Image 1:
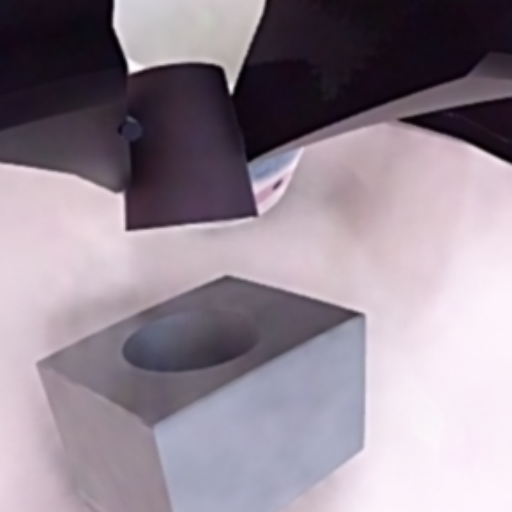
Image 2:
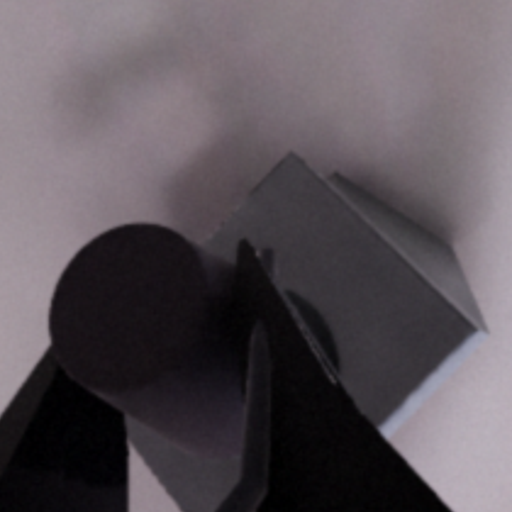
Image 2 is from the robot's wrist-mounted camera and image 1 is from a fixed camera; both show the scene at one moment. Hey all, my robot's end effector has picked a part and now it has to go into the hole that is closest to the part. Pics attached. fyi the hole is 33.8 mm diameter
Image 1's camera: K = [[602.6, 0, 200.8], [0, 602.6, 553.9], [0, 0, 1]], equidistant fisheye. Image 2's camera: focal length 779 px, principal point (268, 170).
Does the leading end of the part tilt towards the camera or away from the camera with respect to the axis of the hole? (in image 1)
towards
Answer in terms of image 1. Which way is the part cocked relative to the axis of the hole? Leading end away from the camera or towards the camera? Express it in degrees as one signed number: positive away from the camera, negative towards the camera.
-12
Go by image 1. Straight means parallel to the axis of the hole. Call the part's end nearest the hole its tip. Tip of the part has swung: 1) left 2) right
1
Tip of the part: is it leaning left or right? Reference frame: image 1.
Left.
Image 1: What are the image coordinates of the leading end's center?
(191, 222)
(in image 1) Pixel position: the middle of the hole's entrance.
(191, 337)
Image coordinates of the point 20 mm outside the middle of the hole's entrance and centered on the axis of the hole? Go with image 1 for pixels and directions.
(178, 259)
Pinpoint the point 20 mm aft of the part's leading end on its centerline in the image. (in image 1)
(181, 135)
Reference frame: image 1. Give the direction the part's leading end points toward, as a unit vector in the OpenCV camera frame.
[0.11, 0.83, 0.55]
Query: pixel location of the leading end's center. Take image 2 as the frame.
(221, 362)
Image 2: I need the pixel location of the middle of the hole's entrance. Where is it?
(255, 370)
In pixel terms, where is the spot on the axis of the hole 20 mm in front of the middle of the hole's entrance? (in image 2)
(216, 372)
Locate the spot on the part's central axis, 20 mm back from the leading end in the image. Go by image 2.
(172, 332)
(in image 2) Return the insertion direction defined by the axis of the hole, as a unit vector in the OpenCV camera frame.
[0.32, 0.22, 0.92]
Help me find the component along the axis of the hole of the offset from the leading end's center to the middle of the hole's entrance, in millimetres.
28.0
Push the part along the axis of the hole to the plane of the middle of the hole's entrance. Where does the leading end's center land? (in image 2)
(275, 360)
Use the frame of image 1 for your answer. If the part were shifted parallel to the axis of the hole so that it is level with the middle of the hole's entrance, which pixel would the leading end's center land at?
(209, 332)
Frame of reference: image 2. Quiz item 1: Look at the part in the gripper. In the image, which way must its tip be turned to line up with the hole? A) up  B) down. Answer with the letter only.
A
